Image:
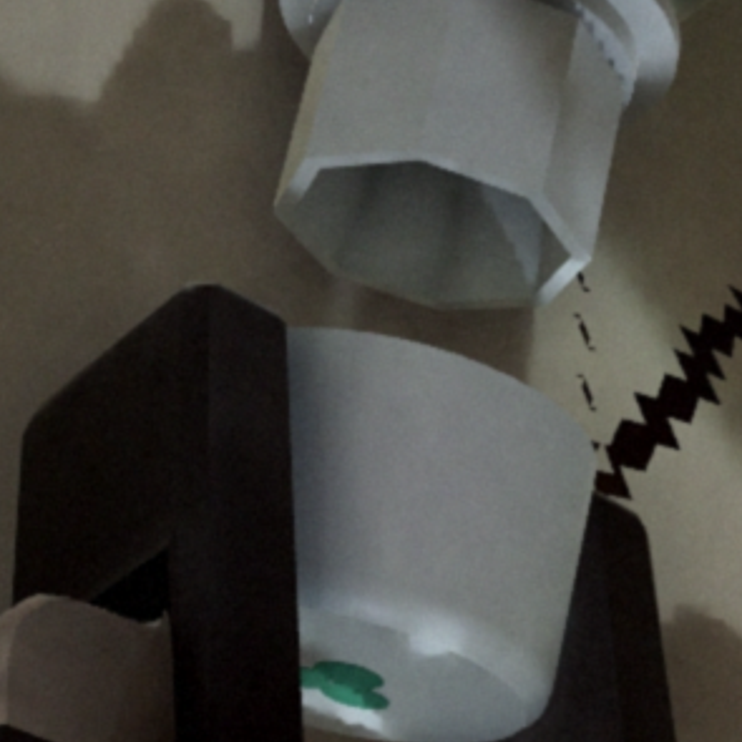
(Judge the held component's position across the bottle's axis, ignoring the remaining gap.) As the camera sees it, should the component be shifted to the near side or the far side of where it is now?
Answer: the far side
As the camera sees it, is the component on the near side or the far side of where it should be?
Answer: the near side
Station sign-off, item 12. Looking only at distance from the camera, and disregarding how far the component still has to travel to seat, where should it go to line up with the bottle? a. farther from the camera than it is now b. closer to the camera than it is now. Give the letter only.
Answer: a
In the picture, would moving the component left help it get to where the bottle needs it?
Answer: Yes
